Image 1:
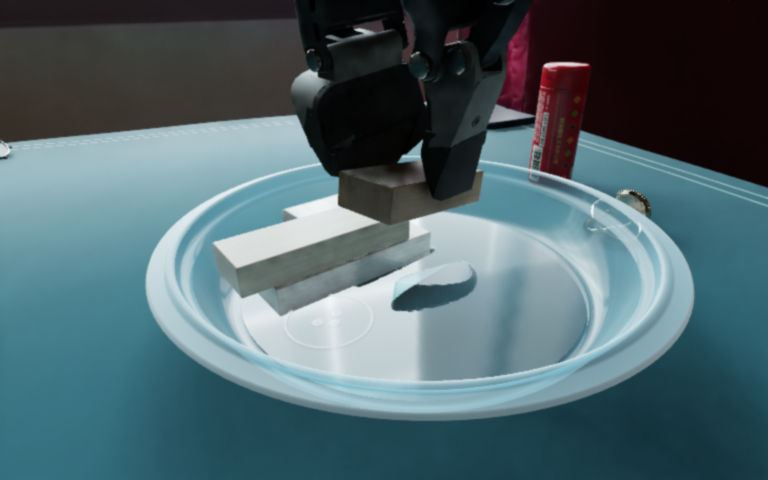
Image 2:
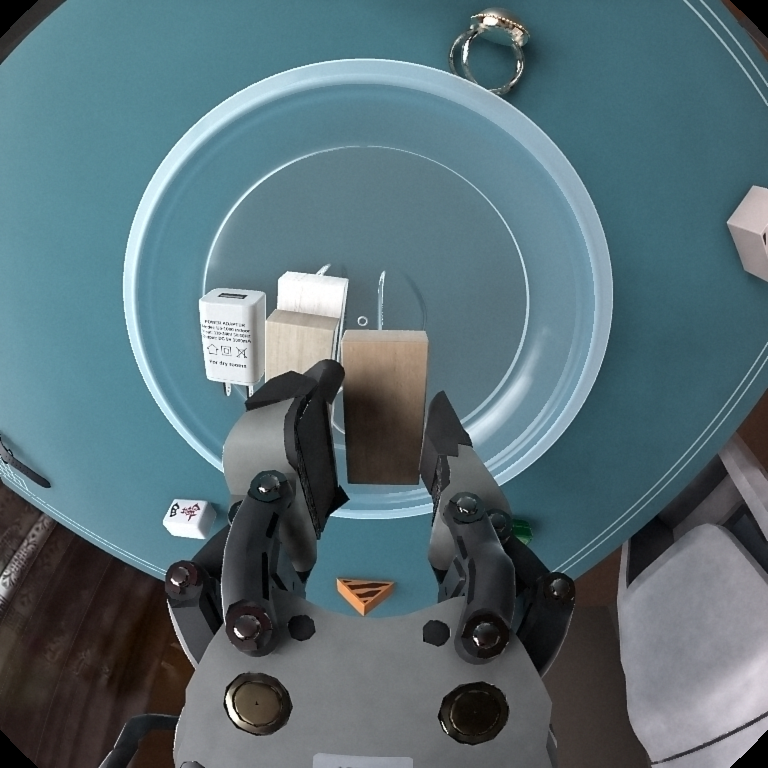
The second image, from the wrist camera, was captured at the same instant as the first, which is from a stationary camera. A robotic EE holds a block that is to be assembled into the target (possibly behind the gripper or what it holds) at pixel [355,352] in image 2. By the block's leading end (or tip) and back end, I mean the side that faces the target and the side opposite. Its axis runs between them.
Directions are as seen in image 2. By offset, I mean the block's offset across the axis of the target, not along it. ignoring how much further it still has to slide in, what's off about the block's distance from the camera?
it's too far

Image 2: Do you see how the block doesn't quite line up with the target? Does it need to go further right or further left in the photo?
It needs to go further left.

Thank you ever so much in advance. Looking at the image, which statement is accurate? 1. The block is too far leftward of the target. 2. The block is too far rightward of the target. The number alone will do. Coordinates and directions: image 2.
2

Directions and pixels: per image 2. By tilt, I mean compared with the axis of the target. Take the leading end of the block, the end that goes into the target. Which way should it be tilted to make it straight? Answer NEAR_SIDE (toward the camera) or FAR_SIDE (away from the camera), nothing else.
NEAR_SIDE
